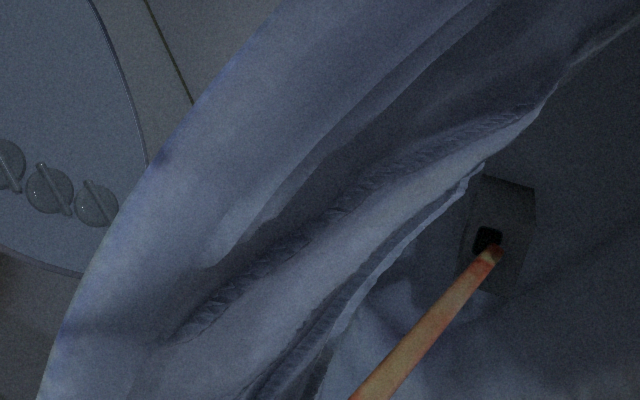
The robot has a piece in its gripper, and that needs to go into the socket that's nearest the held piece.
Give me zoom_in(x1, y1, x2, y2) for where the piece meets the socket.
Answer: zoom_in(430, 200, 540, 310)
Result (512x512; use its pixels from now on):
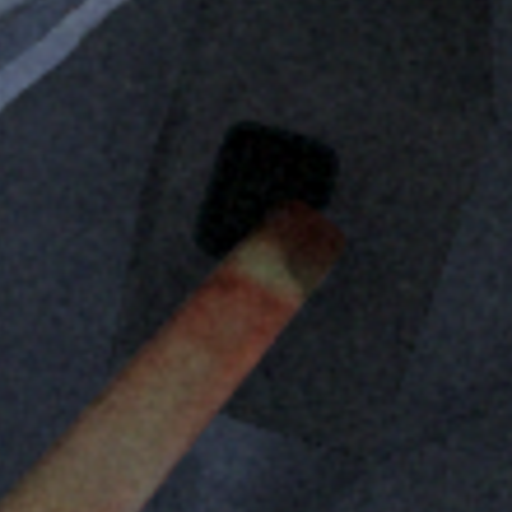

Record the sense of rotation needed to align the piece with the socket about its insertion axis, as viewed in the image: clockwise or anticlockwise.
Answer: anticlockwise

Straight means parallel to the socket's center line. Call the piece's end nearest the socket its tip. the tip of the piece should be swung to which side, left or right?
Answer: left

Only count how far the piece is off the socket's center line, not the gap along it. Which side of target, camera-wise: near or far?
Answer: Far.

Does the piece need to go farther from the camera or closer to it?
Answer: Closer to the camera, by 1 mm.

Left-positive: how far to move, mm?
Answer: 3 mm

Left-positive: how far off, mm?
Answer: -3 mm

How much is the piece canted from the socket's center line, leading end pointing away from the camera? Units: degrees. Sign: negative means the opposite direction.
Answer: 5

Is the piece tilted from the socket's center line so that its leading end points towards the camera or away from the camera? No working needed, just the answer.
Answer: away
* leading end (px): (304, 234)
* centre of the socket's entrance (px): (265, 199)
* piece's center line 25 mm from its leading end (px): (228, 325)
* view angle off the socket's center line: 23 degrees
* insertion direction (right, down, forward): [0.26, -0.33, 0.91]
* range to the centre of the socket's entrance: 28.9 cm
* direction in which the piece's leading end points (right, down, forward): [0.45, -0.22, 0.86]
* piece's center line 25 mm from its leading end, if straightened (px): (294, 362)
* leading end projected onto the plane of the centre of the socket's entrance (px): (305, 218)
